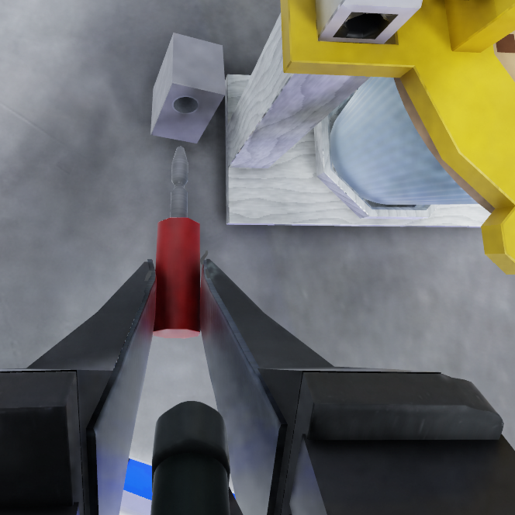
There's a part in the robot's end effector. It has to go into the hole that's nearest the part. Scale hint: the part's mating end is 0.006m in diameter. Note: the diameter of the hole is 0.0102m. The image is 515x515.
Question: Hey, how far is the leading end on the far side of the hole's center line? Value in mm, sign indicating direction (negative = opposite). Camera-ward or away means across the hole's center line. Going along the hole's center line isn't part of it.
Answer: -2.9

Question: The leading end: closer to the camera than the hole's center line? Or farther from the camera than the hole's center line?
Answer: Closer

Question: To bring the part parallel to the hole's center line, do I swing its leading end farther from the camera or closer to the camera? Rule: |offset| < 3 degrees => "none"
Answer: none

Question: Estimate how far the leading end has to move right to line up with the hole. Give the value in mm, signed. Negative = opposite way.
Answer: 2.0

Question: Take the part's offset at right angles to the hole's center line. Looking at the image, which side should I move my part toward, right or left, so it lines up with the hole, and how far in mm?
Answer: Right, 2.0 mm

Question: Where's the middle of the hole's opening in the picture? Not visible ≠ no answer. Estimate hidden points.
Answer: (185, 105)

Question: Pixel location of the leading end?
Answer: (180, 147)

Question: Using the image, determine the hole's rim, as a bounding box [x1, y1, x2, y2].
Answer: [173, 96, 197, 112]

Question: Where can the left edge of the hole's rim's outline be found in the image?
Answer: (173, 105)

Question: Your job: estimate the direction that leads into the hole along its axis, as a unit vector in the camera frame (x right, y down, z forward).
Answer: [-0.02, -0.84, 0.54]

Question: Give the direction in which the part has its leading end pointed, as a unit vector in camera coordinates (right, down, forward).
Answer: [0.00, -0.85, 0.53]

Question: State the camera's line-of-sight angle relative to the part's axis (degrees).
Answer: 55 degrees

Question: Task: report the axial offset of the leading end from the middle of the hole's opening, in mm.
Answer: 23.8 mm

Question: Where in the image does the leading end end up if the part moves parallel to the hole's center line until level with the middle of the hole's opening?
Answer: (180, 100)

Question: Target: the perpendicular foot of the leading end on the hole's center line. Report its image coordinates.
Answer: (185, 152)
